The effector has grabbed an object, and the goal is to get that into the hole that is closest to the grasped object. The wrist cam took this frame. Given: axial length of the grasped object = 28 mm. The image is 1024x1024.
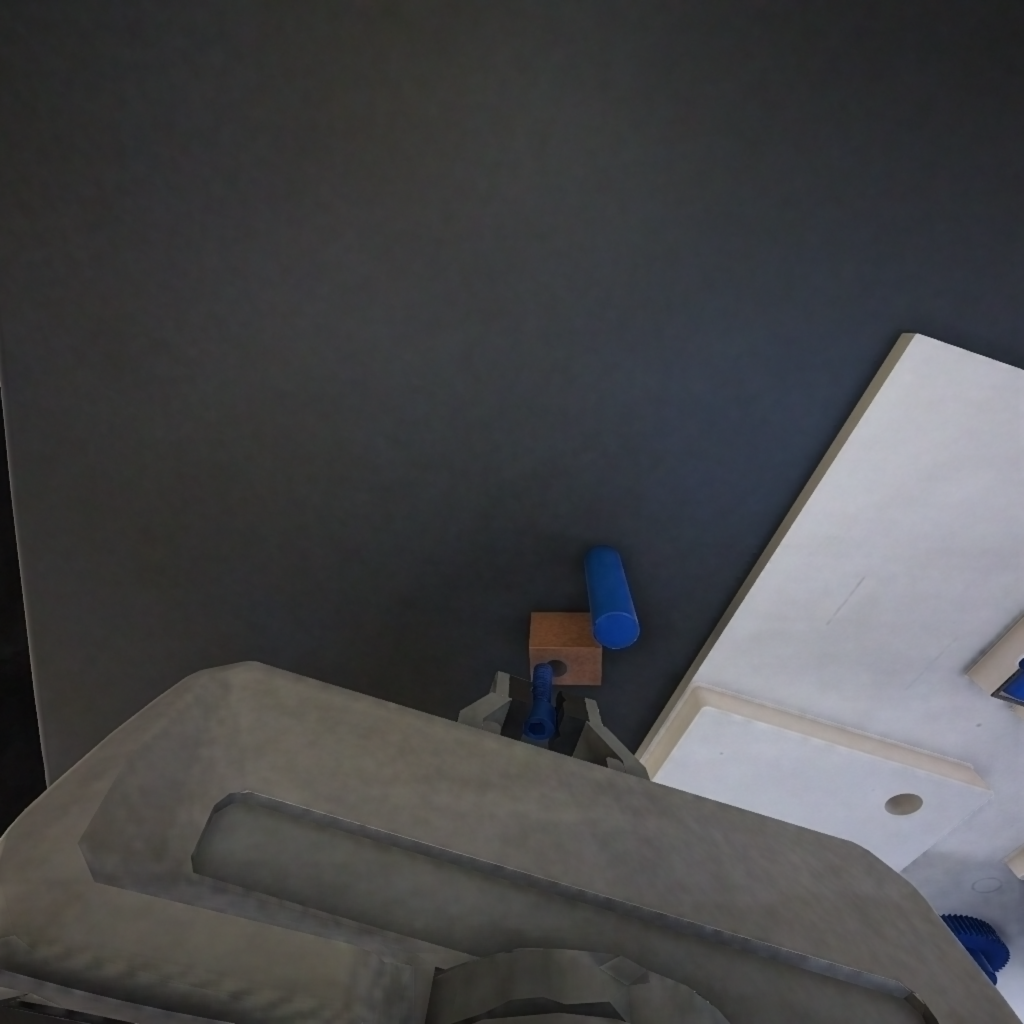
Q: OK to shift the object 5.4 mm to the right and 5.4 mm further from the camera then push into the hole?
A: No. Tilt the object's back end 4° nearer to the camera, pivoting on its leading end. Then make that move, and guide it straight in.
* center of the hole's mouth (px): [555, 668]
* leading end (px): [543, 669]
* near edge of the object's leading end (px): [543, 662]
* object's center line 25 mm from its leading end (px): [539, 721]
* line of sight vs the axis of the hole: 43°
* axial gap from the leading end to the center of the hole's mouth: 6.8 mm
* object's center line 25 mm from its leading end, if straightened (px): [541, 718]
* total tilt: 4°
